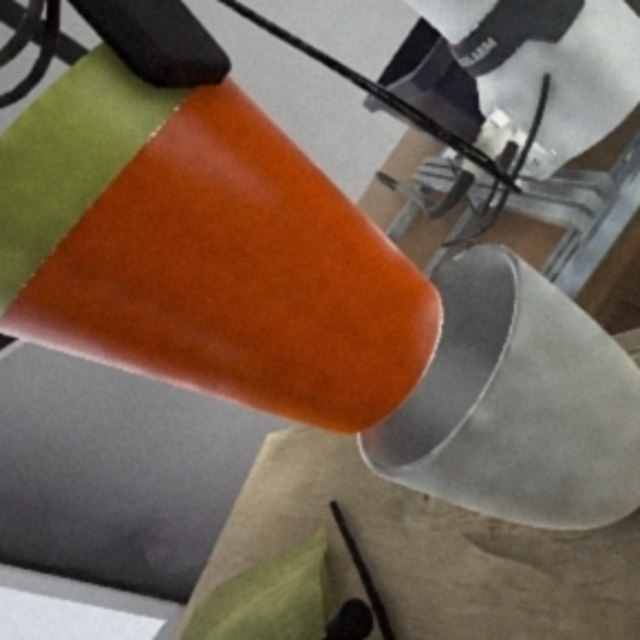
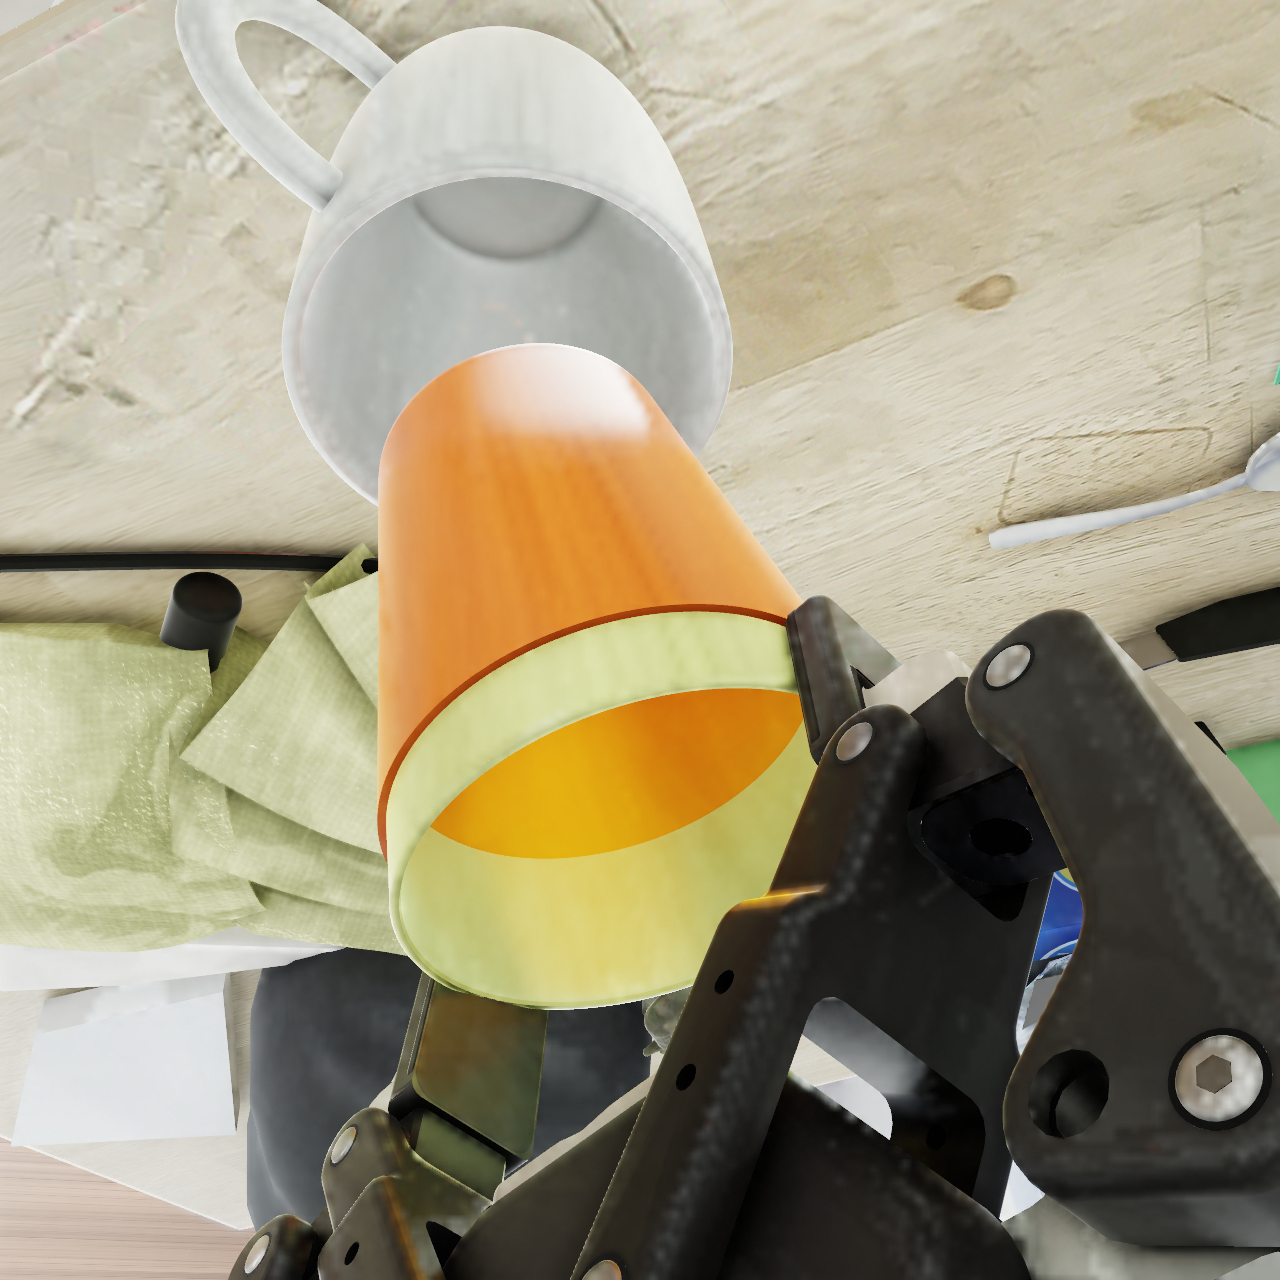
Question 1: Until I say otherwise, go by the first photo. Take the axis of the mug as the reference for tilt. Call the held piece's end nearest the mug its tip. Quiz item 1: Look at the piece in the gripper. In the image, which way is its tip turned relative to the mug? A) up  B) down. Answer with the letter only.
B

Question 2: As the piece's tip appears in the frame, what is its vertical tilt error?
Tip tilted down

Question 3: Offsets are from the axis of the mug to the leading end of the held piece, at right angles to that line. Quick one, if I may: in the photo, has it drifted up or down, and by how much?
Down, 9.9 mm

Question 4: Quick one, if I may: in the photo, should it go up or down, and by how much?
Up, 9.9 mm

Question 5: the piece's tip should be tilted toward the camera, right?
yes

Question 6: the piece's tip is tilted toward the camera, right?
no

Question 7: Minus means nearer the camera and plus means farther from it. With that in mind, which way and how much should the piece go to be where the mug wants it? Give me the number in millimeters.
+2.2 mm
